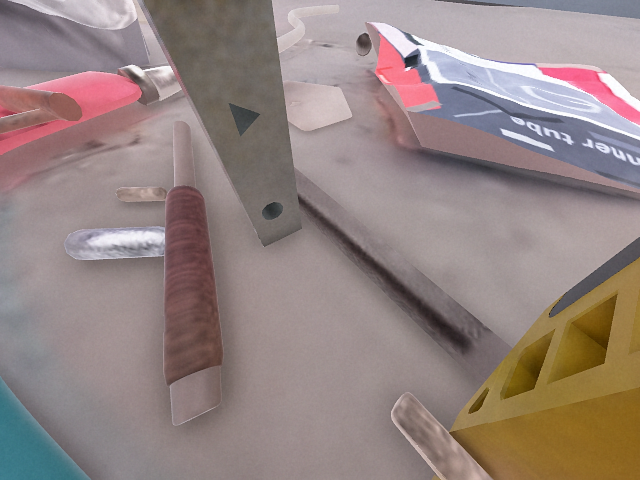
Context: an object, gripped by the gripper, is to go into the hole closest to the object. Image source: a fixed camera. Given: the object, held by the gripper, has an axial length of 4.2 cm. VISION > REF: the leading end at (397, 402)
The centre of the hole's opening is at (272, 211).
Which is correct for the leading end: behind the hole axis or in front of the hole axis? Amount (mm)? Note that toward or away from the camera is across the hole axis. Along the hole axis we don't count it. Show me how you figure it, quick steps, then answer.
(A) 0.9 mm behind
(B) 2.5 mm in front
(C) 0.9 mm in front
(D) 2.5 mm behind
Leading end at (397, 402), hole at (272, 211)
Gap along the axis ≈ 73.0 mm
Pushed straight in, it lands at (275, 214)
Its miss has a component of 4.1 px away from the viewer
Scale that way ≈ 1.61 px/mm
Offset = 4.1 / 1.61 = 2.5 mm
=> D
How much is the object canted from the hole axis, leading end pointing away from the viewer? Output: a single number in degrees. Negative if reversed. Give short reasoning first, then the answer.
If it were straight, the object would be seen about 106° from end-on
It's seen about 97° from end-on
Its rear end leans 106 - 97 = 9° toward the viewer, so its leading end points away from the viewer
=> 9
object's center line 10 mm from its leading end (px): (437, 446)
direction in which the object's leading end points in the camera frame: [-0.66, -0.52, 0.54]
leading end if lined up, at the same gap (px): (399, 406)
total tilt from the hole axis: 14°
